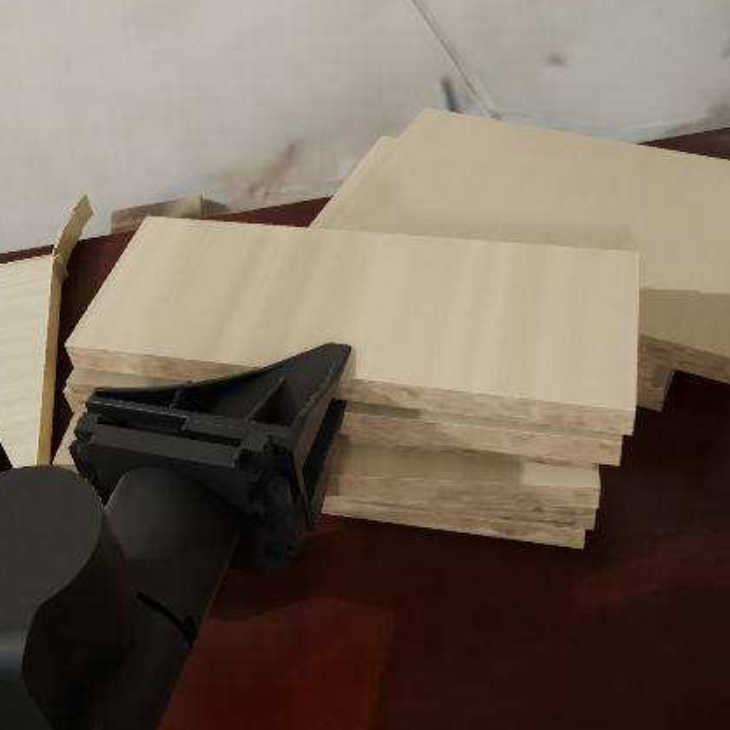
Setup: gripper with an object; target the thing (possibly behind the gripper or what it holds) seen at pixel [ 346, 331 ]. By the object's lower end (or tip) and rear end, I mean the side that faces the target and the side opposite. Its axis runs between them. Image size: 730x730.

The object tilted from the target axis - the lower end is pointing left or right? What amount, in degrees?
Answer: 0.8 degrees left
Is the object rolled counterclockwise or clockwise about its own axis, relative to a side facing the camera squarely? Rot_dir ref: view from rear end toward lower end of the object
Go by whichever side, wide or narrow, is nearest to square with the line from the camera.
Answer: Clockwise
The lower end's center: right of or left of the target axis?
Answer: Right
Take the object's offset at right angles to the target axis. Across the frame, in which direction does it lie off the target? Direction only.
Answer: right
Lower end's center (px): (355, 321)
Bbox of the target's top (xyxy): [64, 250, 627, 443]
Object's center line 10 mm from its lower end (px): (354, 307)
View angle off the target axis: 46.8 degrees
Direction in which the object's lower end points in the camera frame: [0.12, 0.75, 0.65]
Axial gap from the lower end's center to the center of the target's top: 3.9 mm
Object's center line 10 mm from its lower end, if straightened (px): (353, 307)
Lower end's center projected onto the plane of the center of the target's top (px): (356, 327)
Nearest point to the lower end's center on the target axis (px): (345, 326)
